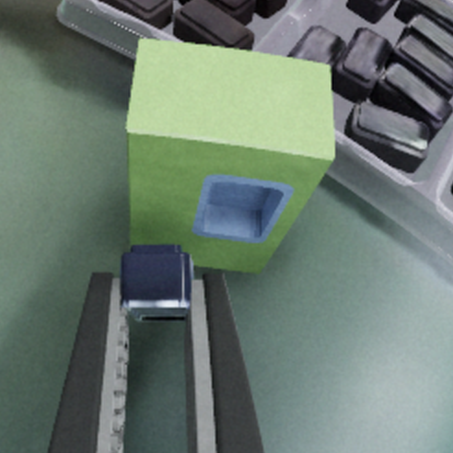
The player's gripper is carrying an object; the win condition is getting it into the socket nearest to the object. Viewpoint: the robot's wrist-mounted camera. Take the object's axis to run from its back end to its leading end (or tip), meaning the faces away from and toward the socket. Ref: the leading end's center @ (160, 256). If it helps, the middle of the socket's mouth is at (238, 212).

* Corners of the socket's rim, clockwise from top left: (212, 179), (286, 190), (259, 239), (198, 231)
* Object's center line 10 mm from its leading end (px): (160, 300)
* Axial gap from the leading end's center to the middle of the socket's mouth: 1.32 cm
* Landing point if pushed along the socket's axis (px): (166, 203)
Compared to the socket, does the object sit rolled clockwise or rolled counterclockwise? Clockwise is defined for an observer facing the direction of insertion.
Counterclockwise
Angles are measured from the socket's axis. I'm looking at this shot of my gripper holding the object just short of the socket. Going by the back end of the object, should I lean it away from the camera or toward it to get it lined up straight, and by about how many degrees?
Toward the camera, 7°
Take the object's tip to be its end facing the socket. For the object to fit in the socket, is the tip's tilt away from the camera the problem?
No
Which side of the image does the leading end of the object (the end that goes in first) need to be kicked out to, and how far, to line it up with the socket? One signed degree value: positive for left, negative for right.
-6°
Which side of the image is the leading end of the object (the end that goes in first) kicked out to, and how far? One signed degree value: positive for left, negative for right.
6°
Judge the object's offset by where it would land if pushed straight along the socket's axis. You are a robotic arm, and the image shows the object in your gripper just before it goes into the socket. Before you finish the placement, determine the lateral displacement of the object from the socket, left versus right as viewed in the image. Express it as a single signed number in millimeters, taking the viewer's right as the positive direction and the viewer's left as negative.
-16.8 mm
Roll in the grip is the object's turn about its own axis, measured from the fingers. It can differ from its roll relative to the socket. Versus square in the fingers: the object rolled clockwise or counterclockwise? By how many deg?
Counterclockwise, 6°
